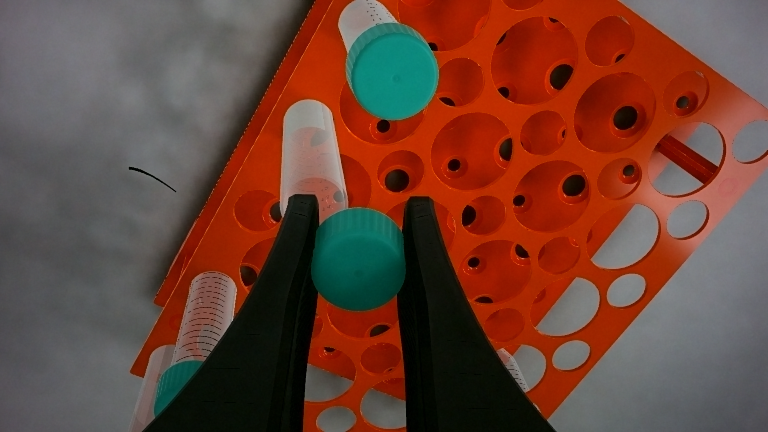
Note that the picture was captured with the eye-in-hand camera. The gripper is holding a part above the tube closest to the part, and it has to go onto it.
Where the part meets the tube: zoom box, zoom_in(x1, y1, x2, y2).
zoom_in(260, 150, 480, 370)
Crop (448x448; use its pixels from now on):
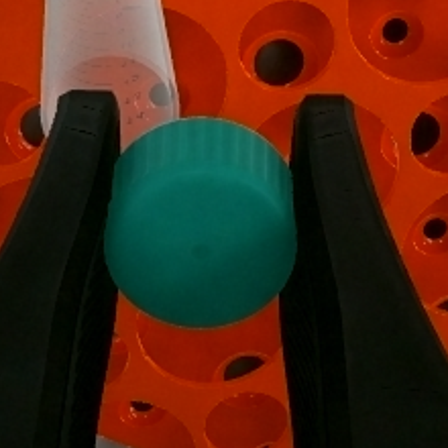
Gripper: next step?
Swing the part's rear end 6° right, pivoting on its leading end. Shift the part 9.1 mm left and 3.6 mm to the near side. Then slide it straight on.
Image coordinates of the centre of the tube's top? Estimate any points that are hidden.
(110, 113)
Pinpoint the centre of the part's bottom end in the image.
(201, 202)
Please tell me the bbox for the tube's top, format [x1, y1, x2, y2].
[41, 50, 179, 173]
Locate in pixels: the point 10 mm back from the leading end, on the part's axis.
(200, 248)
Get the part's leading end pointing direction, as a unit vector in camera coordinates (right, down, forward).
[-0.03, -0.43, 0.90]
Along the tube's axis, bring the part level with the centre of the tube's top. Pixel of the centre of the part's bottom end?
(187, 130)
